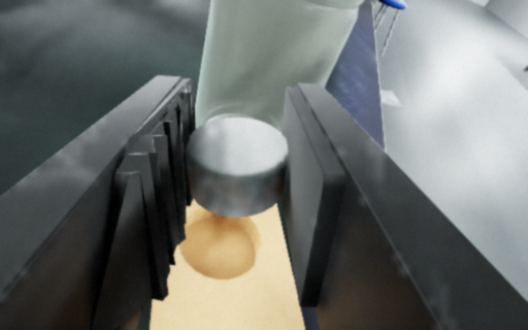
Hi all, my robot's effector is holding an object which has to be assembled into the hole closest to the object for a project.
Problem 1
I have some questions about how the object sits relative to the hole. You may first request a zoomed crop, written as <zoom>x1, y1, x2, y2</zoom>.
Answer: <zoom>70, 80, 320, 330</zoom>
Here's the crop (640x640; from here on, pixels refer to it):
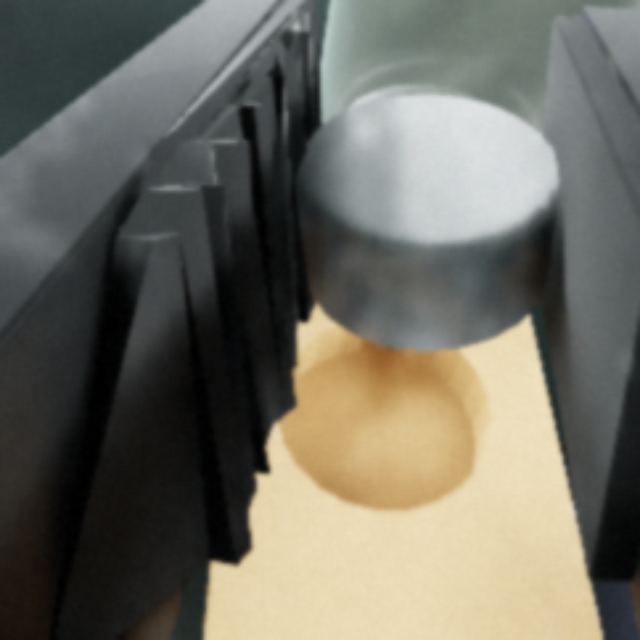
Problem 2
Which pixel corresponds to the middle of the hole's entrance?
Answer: (388, 405)
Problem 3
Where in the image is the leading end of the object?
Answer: (428, 267)
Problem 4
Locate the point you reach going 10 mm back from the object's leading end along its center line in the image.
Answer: (430, 190)
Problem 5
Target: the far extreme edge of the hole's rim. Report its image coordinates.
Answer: (415, 324)
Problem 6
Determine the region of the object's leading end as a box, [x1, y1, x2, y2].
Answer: [306, 195, 547, 358]
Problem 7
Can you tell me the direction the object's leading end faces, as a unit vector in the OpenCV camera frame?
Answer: [-0.07, 0.78, 0.62]
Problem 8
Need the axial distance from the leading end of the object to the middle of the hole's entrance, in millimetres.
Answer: 34.3 mm
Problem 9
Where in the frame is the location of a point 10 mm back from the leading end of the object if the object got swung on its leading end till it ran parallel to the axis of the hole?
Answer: (451, 199)
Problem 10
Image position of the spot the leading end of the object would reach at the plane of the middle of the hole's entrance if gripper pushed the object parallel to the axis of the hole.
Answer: (372, 431)
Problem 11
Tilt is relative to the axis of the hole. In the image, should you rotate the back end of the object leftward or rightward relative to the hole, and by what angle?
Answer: Rightward, 13°
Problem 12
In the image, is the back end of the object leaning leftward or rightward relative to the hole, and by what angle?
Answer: Leftward, 13°
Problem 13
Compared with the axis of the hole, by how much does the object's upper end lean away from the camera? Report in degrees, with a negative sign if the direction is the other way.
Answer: 4
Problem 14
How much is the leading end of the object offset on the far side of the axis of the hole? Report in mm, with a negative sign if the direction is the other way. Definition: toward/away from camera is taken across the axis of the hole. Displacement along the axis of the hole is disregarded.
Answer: -4.6
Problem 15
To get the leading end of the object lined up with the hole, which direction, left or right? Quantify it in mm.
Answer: right, 0.9 mm
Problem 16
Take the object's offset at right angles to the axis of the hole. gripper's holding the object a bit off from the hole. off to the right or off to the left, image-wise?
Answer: to the left
